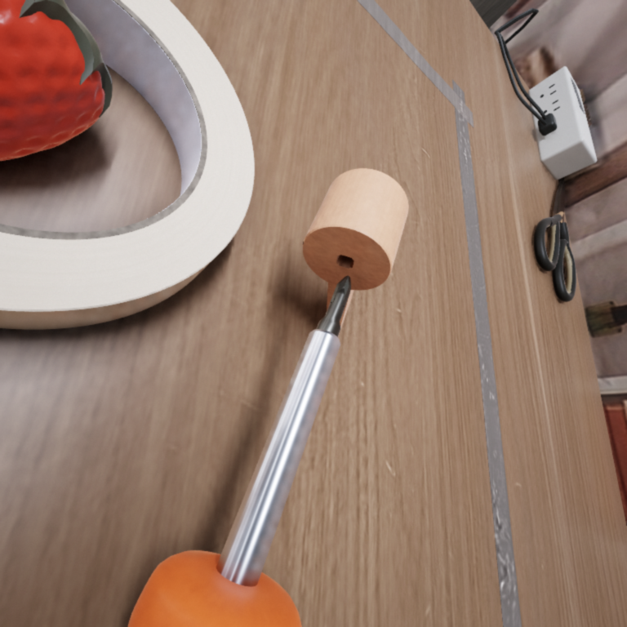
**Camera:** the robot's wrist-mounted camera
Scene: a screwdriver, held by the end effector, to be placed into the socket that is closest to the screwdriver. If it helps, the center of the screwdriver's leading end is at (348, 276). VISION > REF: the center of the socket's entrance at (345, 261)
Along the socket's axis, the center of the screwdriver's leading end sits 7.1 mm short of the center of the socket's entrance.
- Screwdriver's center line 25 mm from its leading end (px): (317, 357)
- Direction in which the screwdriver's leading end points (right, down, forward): [0.35, -0.84, 0.41]
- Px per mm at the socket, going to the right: 3.3
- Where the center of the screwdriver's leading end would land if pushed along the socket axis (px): (355, 258)
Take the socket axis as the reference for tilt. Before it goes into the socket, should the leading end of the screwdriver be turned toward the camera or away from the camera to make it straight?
away
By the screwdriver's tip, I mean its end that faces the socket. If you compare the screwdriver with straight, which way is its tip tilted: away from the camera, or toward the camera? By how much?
Toward the camera, 3.9 degrees
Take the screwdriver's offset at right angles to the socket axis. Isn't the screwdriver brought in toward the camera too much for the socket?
Yes
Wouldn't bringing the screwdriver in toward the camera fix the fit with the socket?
No
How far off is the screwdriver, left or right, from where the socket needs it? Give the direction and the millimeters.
2 mm right
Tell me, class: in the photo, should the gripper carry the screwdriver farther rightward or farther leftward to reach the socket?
It should carry it farther leftward.
